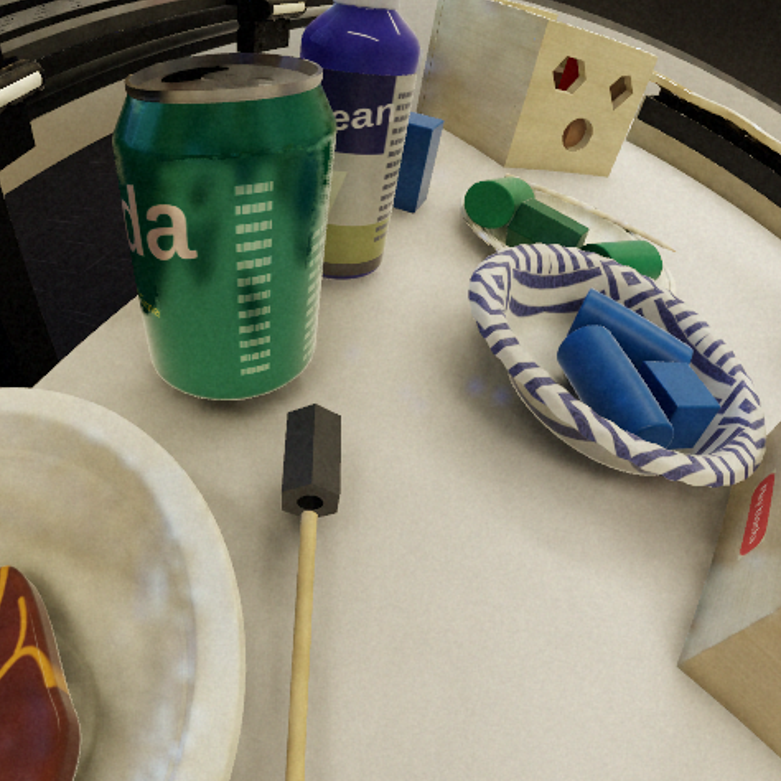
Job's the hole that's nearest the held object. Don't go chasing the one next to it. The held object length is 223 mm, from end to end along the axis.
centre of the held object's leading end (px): (309, 514)
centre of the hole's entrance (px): (310, 502)
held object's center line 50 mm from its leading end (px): (299, 687)
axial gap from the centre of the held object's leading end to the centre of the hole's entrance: 6.2 mm
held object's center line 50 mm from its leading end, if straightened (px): (303, 687)
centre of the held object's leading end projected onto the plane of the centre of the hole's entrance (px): (310, 495)
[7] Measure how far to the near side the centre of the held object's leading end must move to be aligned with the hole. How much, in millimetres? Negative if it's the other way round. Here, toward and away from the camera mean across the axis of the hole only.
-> -3.5
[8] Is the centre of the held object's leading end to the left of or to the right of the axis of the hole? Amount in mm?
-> left, 0.1 mm
